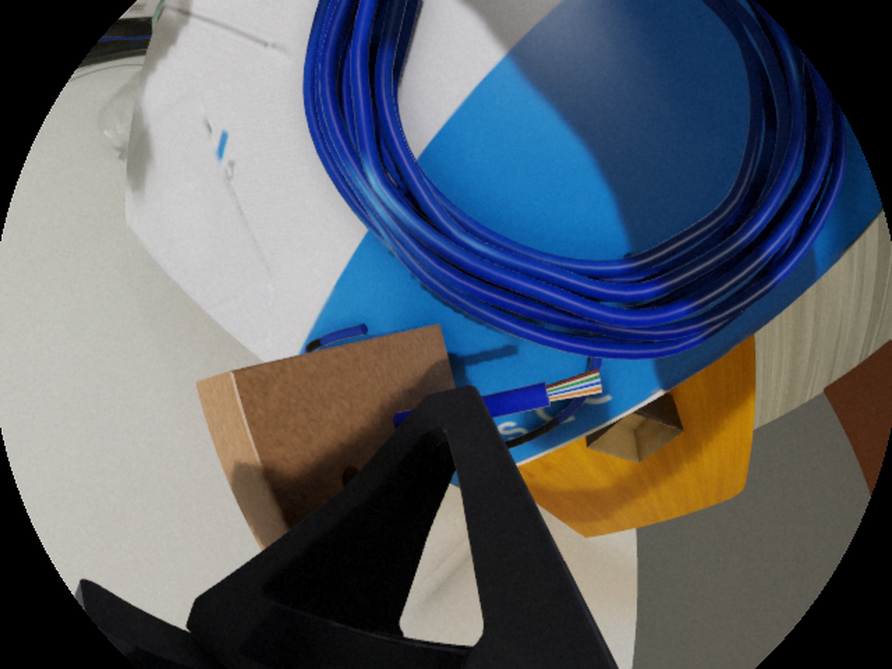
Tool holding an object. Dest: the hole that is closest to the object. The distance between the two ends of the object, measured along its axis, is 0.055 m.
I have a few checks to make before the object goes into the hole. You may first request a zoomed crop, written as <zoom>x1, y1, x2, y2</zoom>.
<zoom>270, 320, 510, 560</zoom>
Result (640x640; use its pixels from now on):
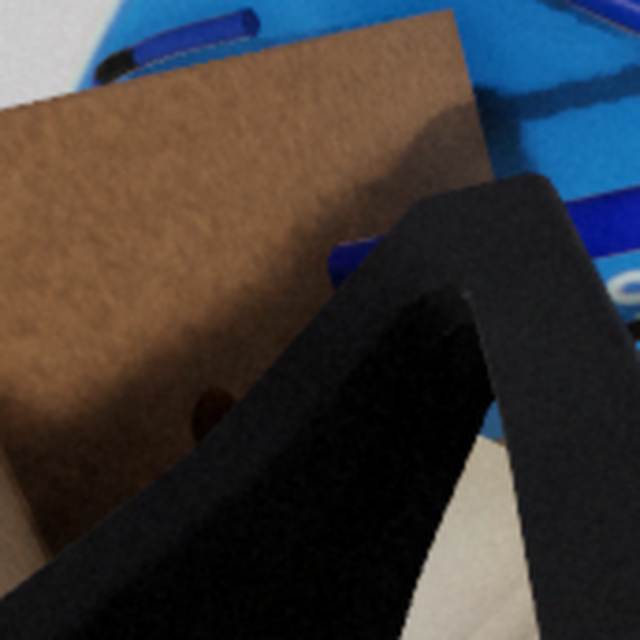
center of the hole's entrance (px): [217, 422]
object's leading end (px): [344, 271]
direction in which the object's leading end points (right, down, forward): [-0.90, 0.26, 0.36]
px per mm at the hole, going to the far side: 6.3
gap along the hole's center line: 14.2 mm
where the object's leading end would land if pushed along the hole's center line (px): [246, 277]
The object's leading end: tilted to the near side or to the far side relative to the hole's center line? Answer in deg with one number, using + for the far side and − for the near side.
-2.3
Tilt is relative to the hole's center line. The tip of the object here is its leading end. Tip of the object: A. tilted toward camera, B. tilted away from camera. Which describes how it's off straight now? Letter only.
A
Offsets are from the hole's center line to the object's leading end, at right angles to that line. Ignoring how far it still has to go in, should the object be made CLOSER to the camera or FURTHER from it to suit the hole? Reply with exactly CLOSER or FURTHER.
CLOSER
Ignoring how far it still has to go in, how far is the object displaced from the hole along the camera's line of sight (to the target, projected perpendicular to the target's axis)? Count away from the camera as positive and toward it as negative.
+5.2 mm
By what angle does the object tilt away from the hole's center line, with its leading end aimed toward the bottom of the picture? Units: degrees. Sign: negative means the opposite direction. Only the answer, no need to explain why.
4.1
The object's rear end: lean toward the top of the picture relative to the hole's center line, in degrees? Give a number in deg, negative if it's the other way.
4.1
